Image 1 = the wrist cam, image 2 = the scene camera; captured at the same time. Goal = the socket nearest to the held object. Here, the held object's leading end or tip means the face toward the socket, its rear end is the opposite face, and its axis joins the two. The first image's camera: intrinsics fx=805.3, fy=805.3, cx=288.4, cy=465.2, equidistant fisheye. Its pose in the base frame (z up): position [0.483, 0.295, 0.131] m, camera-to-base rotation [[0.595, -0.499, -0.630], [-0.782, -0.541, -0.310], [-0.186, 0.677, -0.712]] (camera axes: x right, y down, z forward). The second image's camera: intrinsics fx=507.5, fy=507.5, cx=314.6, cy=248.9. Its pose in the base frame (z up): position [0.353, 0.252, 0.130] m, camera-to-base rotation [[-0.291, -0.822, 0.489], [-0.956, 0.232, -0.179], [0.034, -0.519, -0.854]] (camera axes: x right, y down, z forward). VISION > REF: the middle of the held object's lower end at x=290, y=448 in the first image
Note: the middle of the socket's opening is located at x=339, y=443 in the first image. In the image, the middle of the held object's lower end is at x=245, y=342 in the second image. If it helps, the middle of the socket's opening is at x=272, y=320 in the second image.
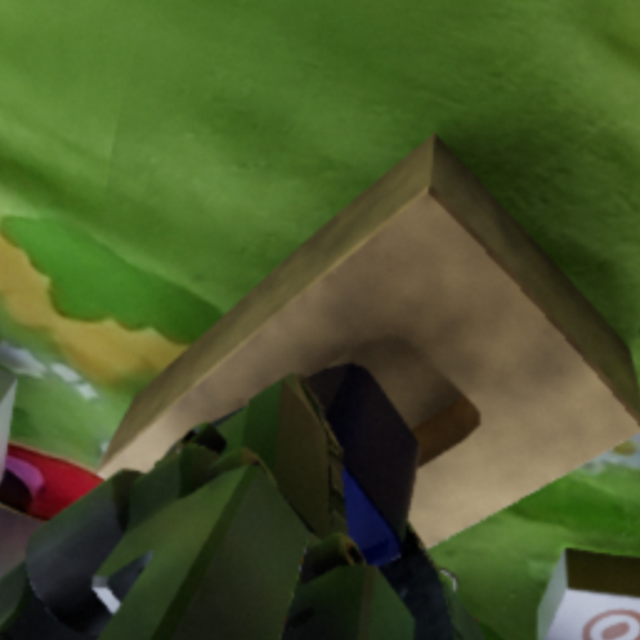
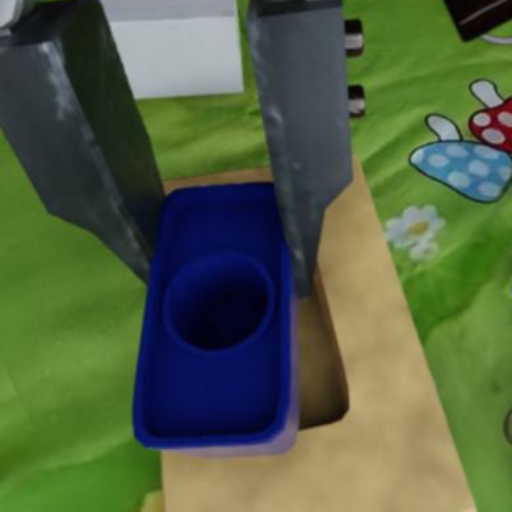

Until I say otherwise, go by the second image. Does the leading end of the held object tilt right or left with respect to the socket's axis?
right
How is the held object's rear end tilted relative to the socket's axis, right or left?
left
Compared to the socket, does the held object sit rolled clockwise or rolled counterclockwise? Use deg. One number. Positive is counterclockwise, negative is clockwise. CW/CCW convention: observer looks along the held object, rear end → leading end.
-10
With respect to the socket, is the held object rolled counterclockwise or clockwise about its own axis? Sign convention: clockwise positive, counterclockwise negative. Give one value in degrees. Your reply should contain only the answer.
+10
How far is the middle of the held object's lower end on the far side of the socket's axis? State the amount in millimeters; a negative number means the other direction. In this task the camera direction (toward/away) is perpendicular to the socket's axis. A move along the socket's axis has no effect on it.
-5.4
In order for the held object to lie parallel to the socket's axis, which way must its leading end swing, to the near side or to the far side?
near side
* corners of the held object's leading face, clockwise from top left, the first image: x=163, y=442, x=359, y=348, x=432, y=455, x=235, y=527
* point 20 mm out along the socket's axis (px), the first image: x=322, y=523
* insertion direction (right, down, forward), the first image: [0.19, -0.68, 0.71]
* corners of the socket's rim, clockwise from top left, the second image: x=201, y=239, x=307, y=222, x=356, y=418, x=226, y=446
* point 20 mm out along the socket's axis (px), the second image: x=268, y=279
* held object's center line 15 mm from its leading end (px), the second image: x=229, y=317
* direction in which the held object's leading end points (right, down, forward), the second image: [0.08, 0.47, 0.88]
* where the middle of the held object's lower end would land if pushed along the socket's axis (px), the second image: x=246, y=347
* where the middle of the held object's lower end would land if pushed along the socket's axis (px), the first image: x=293, y=436
